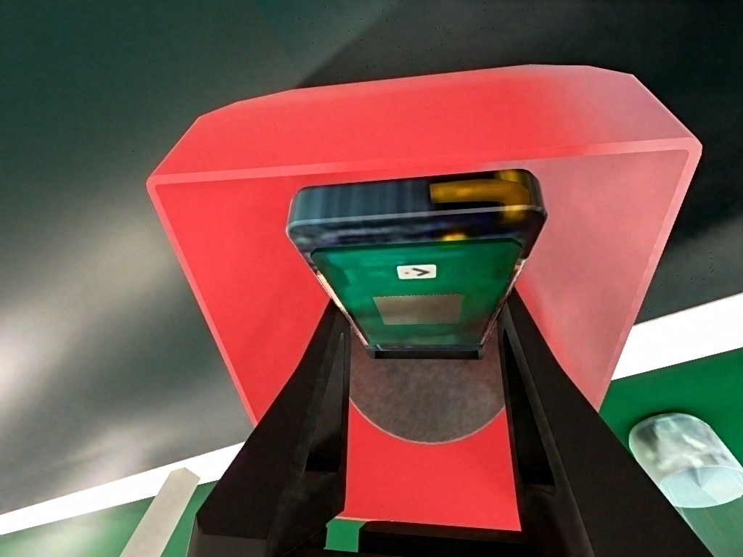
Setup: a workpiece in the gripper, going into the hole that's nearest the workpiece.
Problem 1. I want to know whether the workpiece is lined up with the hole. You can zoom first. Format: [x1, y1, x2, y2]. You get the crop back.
[290, 130, 580, 420]
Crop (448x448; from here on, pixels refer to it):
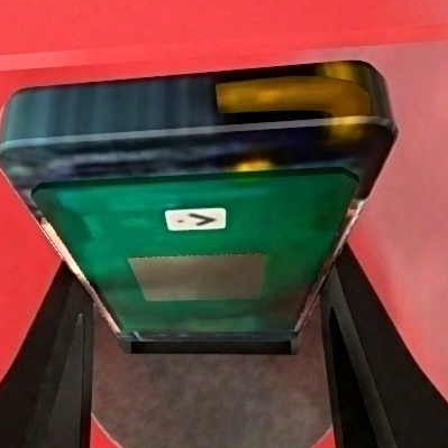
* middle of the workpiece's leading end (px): (205, 325)
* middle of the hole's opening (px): (207, 327)
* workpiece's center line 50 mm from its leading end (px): (199, 267)
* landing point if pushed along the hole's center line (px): (206, 329)
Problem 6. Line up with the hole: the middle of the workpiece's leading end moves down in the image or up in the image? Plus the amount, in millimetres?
up, 1 mm
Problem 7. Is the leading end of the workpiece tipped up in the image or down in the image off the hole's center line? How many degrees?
down, 3.1°
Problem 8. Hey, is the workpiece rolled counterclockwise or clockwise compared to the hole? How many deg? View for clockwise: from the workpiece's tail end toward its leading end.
counterclockwise, 0.3°
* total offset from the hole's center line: 1 mm
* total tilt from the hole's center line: 3.1°
